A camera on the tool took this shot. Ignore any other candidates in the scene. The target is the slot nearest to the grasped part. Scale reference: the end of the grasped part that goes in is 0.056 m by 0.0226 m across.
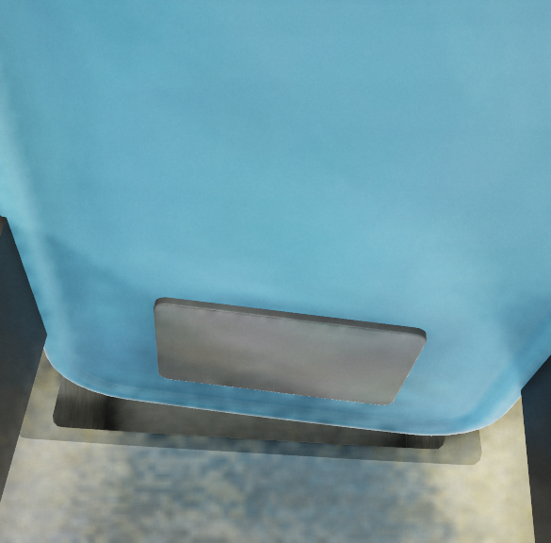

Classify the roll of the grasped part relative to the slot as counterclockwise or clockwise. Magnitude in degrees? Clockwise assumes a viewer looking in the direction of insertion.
Clockwise, 2°
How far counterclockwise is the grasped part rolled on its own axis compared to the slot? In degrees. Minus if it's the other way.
-2
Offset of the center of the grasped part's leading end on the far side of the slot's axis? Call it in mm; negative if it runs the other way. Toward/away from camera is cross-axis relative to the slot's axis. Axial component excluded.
-2
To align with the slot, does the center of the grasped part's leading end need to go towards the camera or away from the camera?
Away
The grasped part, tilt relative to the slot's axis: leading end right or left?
Left
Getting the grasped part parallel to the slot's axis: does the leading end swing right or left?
Right
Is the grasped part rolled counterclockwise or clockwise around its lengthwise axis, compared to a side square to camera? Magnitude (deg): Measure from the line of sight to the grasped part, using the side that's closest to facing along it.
Counterclockwise, 5°
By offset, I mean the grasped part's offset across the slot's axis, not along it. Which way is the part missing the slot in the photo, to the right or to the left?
It's missing it to the right.
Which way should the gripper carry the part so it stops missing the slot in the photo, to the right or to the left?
It should carry it to the left.
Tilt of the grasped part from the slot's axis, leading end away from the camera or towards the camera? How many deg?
Away, 2°
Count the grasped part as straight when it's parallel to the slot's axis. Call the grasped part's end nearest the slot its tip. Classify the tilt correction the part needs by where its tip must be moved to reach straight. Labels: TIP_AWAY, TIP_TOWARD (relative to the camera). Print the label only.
TIP_TOWARD
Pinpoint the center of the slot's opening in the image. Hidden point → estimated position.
(250, 365)
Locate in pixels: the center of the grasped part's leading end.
(274, 344)
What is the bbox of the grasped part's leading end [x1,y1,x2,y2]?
[95, 257, 440, 442]
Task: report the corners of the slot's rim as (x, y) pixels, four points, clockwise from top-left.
(80, 291), (434, 309), (445, 450), (50, 427)
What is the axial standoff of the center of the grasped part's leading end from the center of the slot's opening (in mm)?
11 mm
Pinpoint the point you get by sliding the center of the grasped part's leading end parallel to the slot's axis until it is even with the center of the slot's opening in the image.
(273, 380)
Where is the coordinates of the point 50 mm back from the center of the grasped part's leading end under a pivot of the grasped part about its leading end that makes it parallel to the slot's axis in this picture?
(282, 60)
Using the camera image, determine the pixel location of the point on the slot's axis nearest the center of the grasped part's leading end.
(249, 329)
